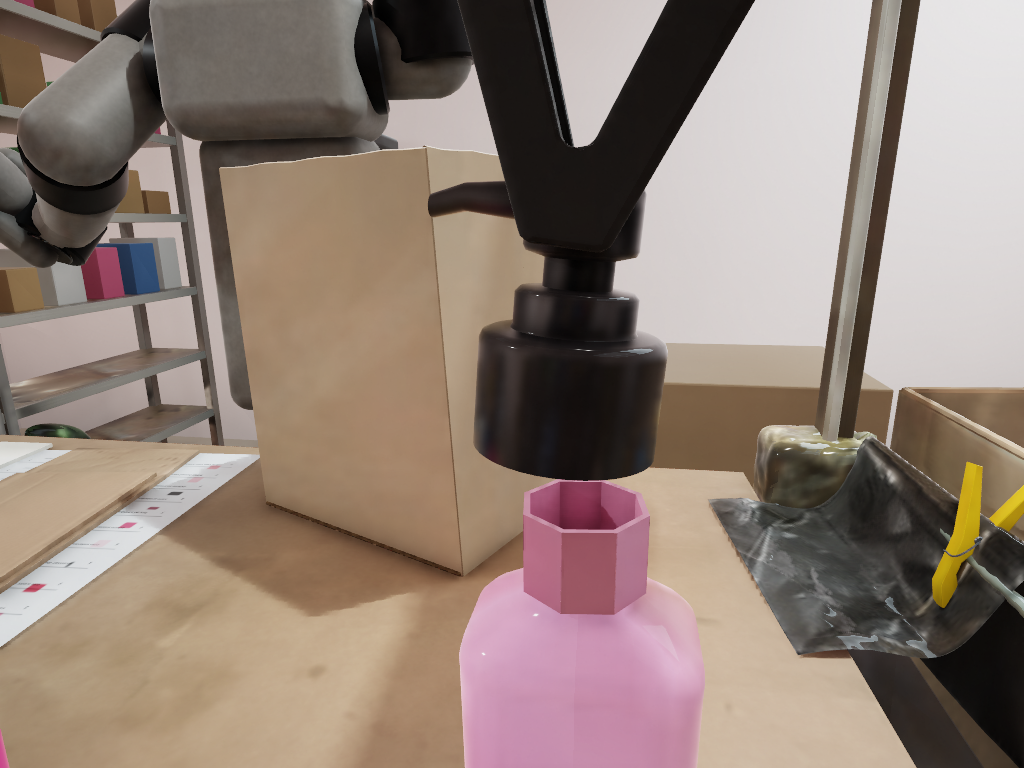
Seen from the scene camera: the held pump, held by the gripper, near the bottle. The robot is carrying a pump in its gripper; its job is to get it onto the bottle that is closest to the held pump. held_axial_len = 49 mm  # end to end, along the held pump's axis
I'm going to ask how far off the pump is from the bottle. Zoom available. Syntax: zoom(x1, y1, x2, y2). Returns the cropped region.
zoom(220, 170, 780, 730)
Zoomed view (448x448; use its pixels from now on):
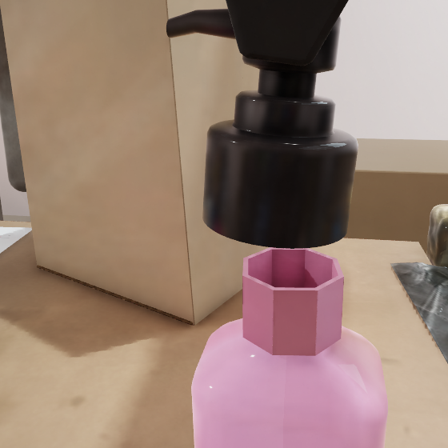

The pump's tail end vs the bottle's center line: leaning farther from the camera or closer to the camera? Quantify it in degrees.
1° farther

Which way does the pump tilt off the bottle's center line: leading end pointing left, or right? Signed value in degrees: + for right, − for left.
-4

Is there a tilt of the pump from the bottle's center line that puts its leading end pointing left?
Yes

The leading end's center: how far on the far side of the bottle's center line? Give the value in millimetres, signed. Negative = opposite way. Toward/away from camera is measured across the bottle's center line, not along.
-15.5

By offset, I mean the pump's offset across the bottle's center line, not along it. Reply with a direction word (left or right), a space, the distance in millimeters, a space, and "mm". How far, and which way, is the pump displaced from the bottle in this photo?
left 4.7 mm

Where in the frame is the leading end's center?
[274, 219]

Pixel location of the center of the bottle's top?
[291, 266]

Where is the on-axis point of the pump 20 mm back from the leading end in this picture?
[281, 139]

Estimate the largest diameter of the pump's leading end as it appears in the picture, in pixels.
145

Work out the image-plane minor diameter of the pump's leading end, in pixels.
48

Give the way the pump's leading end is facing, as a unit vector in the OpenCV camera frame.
[-0.07, 0.97, 0.24]

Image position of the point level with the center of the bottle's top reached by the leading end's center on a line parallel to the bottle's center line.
[273, 292]
